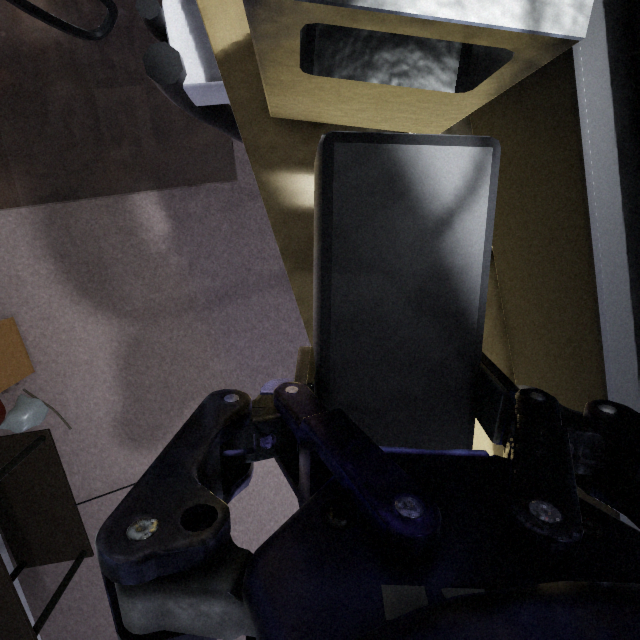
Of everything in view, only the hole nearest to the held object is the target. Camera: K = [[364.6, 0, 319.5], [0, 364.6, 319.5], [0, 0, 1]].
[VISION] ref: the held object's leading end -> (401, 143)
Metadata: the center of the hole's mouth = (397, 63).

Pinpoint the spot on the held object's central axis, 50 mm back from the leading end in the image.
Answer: (394, 275)
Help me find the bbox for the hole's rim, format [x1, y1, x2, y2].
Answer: [299, 20, 522, 94]
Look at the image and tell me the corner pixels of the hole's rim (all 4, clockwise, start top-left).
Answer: (300, 20), (522, 50), (466, 94), (299, 73)
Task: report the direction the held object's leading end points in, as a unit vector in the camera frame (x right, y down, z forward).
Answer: [0.01, -0.98, -0.18]
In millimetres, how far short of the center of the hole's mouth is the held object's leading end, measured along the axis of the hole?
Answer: 25.6 mm
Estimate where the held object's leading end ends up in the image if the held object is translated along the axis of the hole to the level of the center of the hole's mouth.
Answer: (411, 67)
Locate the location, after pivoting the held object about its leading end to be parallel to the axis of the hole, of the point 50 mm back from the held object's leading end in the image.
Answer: (384, 274)
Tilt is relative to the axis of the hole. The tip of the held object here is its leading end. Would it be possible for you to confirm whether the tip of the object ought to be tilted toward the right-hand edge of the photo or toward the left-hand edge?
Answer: It ought to be tilted toward the right-hand edge.
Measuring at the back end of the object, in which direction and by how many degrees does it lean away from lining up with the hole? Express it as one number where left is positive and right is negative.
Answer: -5°
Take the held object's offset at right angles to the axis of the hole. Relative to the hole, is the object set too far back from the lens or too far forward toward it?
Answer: Too far back from the lens, 2.6 mm.
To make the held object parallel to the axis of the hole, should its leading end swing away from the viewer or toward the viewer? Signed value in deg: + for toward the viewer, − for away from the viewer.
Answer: +3
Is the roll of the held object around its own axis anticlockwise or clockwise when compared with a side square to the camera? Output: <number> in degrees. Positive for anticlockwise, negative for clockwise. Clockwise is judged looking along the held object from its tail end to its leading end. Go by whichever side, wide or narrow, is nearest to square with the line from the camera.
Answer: -15
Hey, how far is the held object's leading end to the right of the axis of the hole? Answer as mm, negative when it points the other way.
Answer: +5.1
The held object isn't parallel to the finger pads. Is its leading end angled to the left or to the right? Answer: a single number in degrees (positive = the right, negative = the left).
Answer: -1
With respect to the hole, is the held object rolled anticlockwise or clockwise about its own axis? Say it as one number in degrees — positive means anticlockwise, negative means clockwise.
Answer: 0
